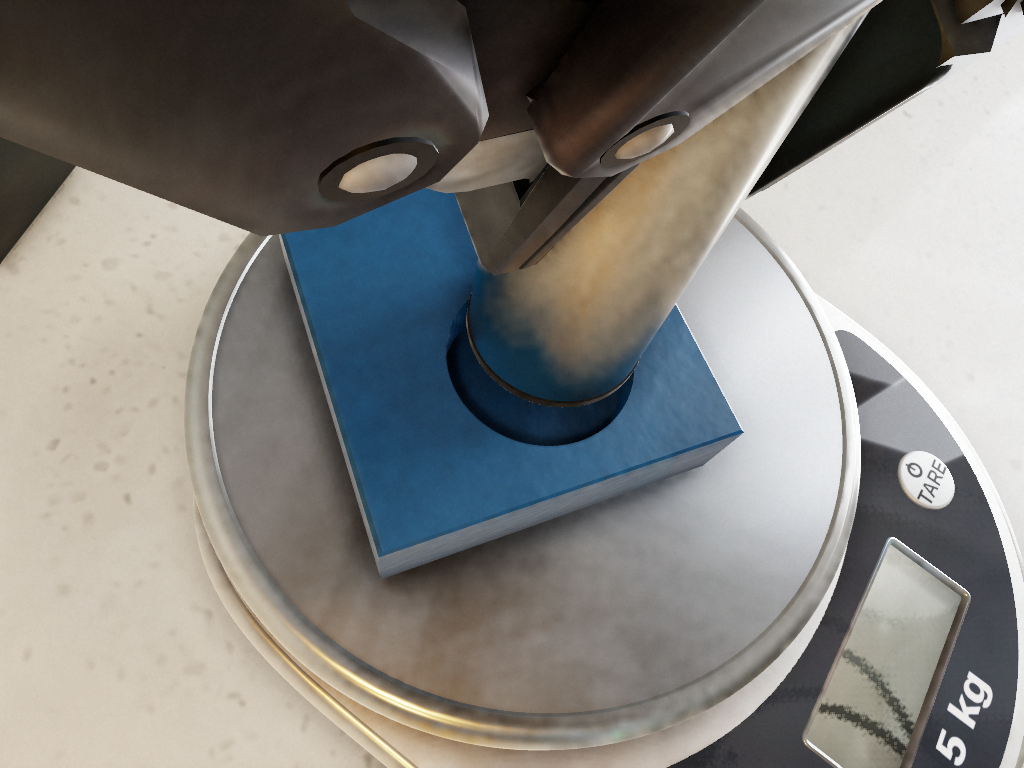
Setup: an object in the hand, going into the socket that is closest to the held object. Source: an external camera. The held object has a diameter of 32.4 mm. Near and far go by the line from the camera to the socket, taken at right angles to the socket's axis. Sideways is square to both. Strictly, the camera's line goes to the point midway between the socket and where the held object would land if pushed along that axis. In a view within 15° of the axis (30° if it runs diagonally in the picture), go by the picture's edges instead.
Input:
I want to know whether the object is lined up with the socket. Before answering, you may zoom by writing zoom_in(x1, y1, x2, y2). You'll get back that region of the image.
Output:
zoom_in(360, 220, 720, 580)
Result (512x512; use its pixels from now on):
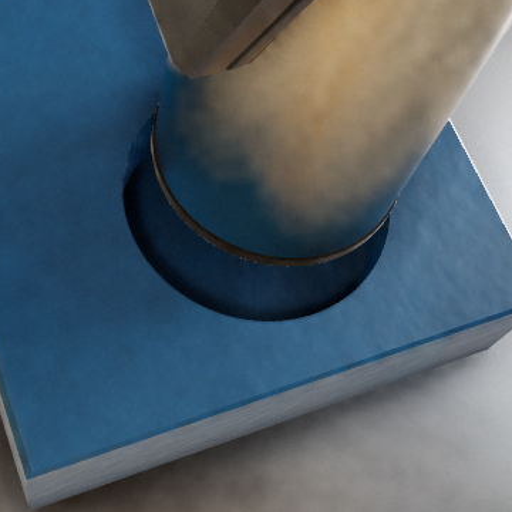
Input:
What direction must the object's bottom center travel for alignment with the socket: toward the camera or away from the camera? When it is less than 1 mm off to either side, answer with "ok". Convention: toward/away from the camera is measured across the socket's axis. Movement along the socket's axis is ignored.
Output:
toward
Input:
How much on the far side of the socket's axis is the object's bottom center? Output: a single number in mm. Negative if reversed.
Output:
5.3
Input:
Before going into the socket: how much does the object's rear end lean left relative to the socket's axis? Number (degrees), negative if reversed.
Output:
1
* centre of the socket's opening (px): [258, 193]
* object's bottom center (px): [277, 150]
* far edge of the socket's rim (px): [301, 90]
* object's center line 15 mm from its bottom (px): [303, 85]
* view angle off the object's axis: 32°
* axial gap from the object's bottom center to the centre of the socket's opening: 2.7 mm
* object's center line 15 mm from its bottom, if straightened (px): [304, 85]
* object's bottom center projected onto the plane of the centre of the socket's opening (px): [273, 161]
